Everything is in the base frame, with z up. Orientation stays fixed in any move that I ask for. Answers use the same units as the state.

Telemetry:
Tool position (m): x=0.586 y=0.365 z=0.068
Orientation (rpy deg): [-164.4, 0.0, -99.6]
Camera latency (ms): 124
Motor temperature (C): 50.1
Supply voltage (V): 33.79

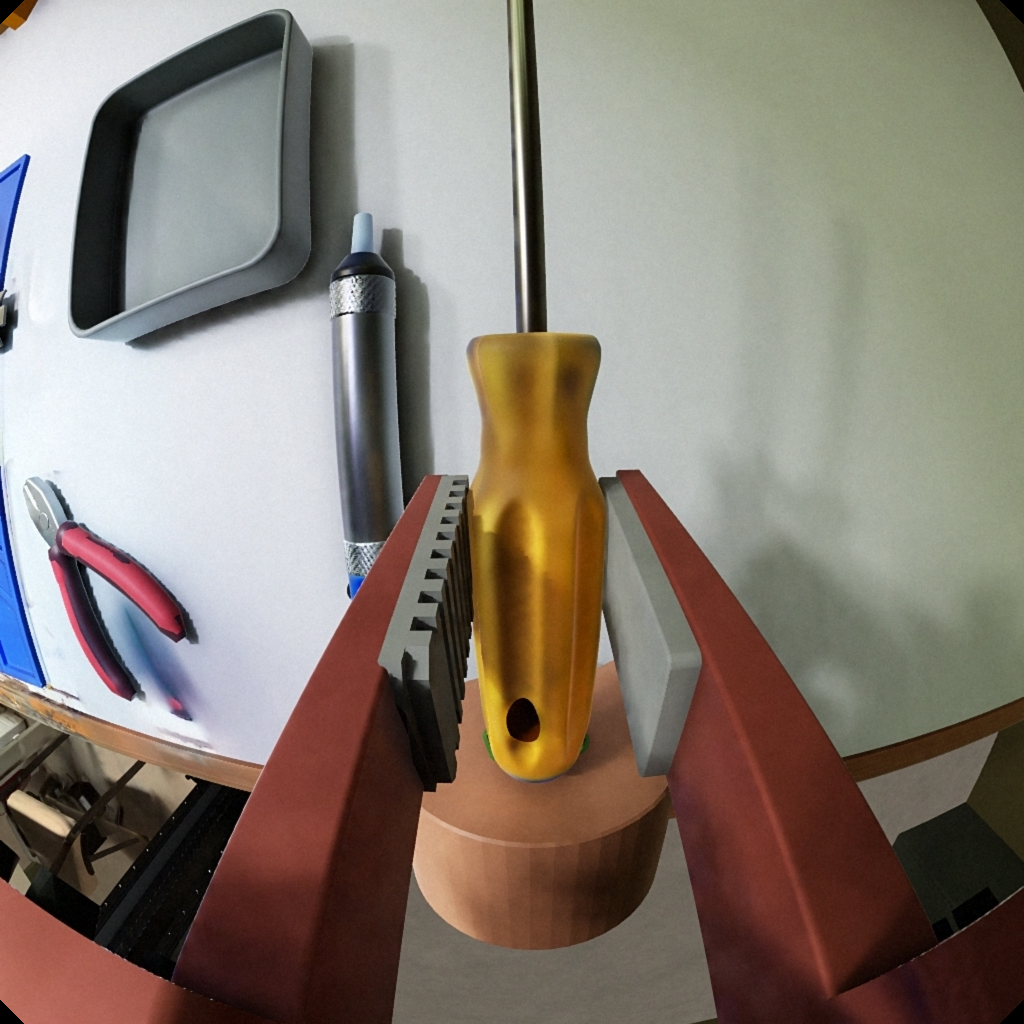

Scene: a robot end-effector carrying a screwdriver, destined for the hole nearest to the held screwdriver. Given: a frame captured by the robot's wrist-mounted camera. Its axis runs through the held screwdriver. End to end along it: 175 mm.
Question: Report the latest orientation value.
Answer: [-164.4, 0.0, -99.6]

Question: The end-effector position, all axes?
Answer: x=0.586 y=0.365 z=0.068
